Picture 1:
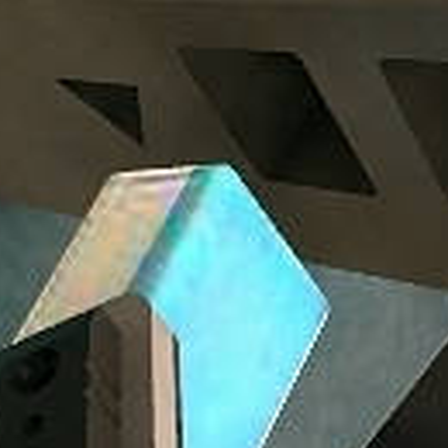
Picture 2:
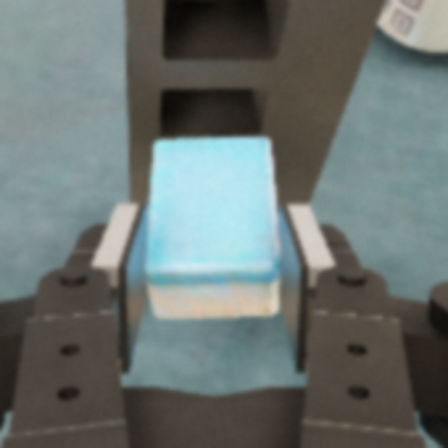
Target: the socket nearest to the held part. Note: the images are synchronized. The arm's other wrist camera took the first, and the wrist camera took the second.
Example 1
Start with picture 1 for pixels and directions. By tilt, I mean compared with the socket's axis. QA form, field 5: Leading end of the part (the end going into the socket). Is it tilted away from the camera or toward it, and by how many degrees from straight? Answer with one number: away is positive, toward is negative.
8°
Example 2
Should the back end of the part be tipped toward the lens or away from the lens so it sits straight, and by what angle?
Away from the lens, 8°
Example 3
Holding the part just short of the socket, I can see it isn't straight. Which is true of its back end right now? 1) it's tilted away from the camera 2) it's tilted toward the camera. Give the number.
2
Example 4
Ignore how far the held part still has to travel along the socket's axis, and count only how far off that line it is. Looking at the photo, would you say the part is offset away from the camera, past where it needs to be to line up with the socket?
No
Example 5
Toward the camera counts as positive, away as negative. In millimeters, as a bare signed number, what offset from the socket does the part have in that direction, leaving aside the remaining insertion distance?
4.2
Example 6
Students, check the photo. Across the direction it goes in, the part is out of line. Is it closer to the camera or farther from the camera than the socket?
Closer
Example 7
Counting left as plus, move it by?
1.7 mm
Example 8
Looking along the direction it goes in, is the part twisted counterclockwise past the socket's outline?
Yes.
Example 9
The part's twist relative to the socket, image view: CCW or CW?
CCW
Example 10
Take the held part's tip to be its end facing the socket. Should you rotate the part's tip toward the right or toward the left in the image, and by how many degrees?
Toward the right, 2°
